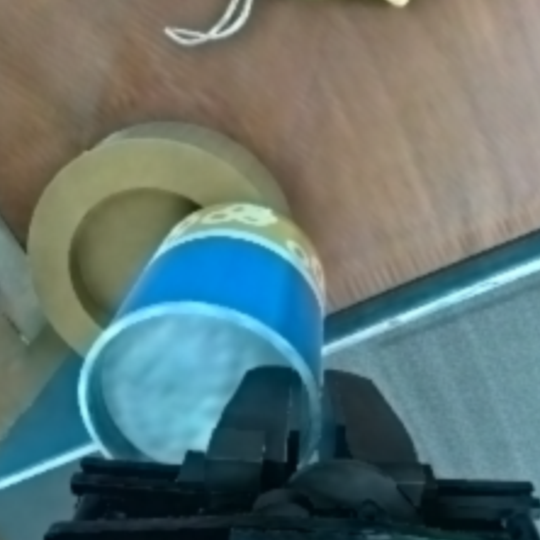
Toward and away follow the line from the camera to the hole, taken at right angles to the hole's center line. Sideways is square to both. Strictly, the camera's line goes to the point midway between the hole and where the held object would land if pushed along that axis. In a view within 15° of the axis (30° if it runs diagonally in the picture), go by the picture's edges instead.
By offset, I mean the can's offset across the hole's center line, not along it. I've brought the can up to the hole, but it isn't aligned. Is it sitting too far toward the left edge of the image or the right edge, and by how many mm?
The right edge, 30.4 mm

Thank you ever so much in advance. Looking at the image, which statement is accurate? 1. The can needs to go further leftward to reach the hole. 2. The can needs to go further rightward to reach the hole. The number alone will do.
1

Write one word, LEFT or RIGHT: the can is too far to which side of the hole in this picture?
RIGHT
